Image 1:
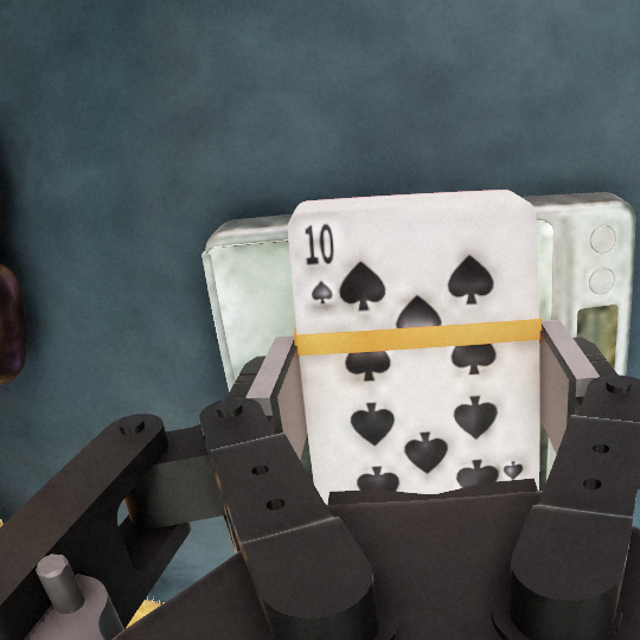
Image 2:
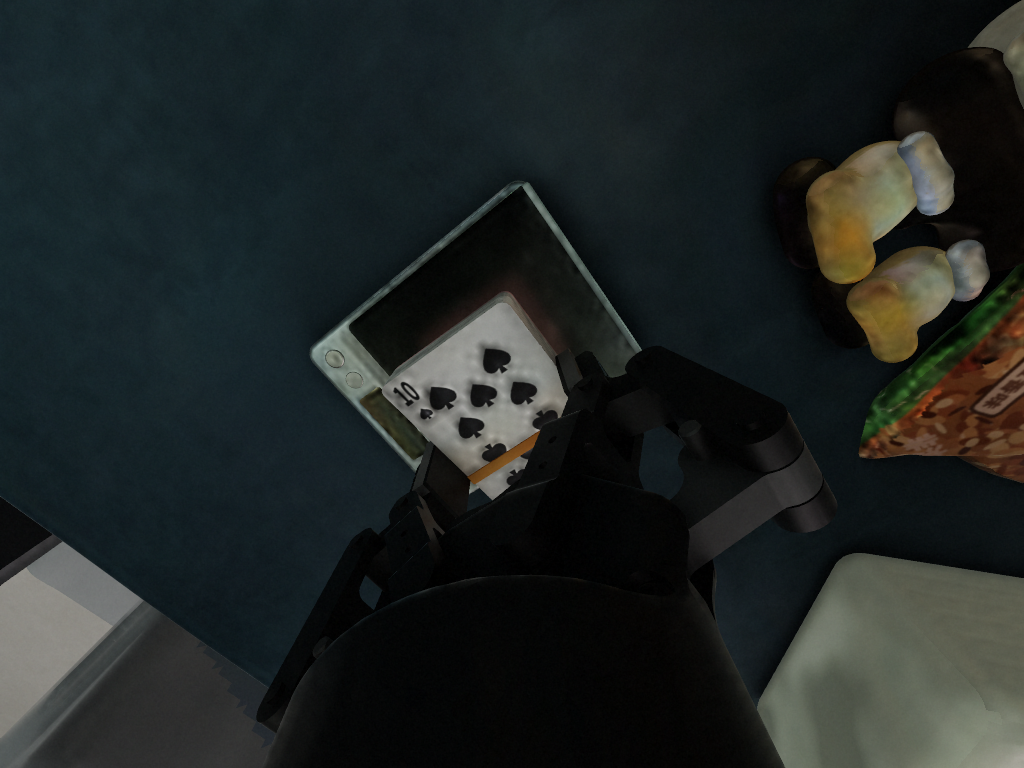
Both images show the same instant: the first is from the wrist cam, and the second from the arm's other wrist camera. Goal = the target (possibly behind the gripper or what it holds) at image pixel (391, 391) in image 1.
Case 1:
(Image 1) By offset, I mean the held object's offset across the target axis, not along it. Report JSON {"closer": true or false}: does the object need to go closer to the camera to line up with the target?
{"closer": false}
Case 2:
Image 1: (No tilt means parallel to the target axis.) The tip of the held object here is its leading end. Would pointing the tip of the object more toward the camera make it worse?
No
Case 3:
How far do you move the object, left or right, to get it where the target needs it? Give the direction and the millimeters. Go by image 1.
7.4 mm left
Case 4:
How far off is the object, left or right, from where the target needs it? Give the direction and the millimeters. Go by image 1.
7.4 mm right
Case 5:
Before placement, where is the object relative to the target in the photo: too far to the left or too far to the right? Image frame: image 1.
It's too far to the right.
